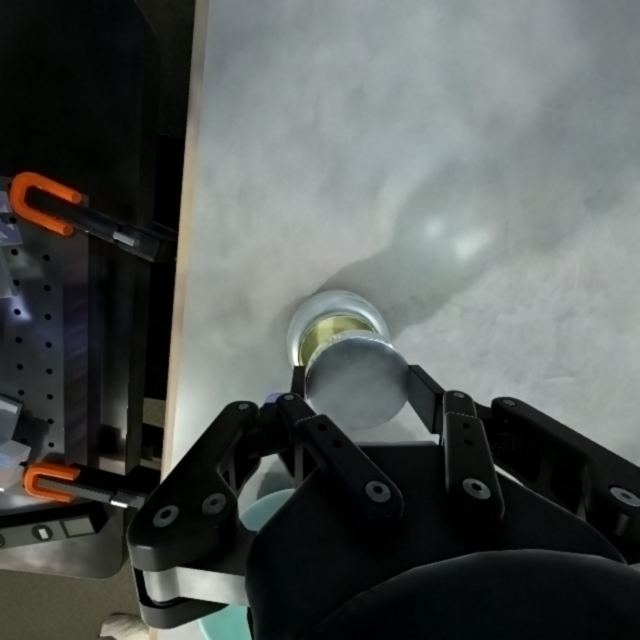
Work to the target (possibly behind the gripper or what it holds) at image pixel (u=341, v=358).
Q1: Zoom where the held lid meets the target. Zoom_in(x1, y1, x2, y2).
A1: zoom_in(250, 250, 440, 440)
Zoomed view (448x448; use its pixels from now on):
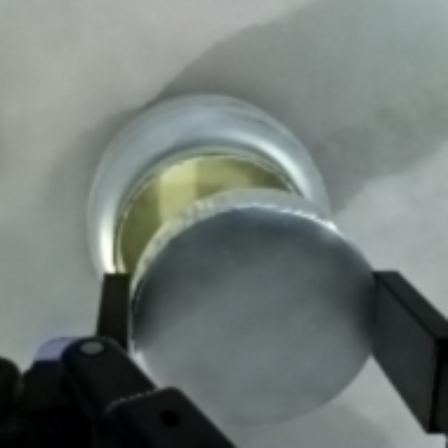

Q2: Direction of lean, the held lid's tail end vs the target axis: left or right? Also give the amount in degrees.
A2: Left, 2°

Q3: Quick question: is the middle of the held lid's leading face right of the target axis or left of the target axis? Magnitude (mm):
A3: Right, 4.8 mm

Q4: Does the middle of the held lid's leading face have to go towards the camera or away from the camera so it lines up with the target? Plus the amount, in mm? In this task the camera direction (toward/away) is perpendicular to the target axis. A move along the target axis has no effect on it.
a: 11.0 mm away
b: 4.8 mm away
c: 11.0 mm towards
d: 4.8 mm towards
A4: c

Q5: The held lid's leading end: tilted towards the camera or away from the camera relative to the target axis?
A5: Towards

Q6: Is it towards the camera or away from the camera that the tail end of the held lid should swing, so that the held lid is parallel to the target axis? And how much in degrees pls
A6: Towards, 5°

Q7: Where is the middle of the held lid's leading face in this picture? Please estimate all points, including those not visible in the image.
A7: [249, 298]

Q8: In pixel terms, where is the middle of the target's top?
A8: [216, 255]

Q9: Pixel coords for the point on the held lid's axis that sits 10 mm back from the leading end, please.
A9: [255, 317]

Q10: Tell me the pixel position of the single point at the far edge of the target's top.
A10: [247, 346]

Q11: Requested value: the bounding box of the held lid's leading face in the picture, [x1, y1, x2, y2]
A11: [131, 186, 366, 397]

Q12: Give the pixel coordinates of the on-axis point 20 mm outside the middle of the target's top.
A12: [224, 282]

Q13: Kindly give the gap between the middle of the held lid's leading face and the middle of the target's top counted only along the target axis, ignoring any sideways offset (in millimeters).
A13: 9.7 mm

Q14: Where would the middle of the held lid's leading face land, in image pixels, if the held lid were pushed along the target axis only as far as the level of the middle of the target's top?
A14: [244, 284]

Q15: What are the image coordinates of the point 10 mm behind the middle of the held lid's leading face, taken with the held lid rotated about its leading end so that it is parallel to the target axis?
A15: [255, 314]
